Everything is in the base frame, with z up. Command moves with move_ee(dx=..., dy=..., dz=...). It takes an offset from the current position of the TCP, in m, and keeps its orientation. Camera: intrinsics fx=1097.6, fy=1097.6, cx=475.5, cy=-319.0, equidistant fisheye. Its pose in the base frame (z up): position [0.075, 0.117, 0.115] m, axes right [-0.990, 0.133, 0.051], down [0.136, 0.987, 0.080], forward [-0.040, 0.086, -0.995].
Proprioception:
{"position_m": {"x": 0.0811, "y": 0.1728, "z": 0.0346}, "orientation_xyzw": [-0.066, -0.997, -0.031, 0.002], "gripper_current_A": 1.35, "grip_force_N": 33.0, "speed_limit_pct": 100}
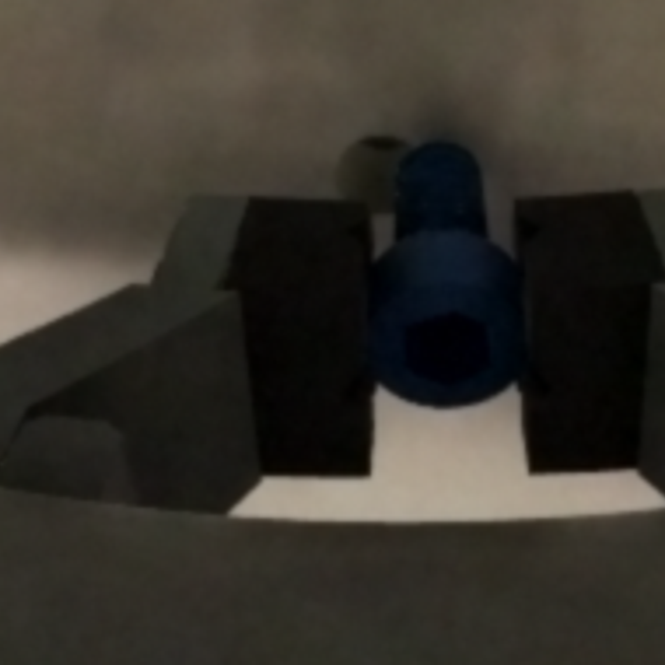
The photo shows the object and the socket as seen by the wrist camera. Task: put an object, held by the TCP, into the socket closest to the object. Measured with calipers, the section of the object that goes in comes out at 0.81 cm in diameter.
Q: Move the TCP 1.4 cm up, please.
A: move_ee(dx=0.0000, dy=0.0000, dz=0.0140)
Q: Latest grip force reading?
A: 33.0 N
